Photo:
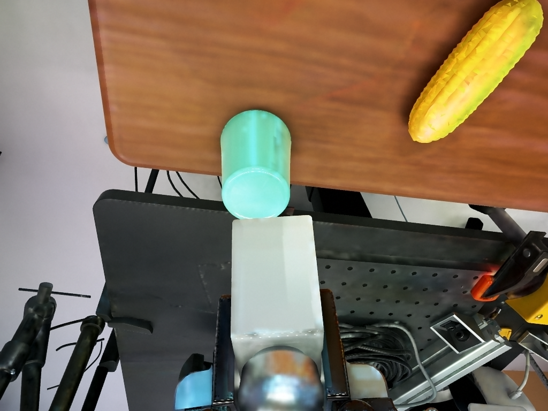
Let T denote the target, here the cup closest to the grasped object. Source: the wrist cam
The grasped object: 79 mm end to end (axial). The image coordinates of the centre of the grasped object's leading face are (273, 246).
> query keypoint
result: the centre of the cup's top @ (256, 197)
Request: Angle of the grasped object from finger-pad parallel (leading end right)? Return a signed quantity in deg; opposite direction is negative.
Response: 0
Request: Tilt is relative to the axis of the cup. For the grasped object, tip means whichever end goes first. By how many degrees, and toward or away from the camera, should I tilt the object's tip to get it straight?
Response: 3 degrees, toward the camera.
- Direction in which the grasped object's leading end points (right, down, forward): [-0.03, -0.56, 0.83]
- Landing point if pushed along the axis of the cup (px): (270, 196)
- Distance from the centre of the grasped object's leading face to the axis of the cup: 8.3 mm
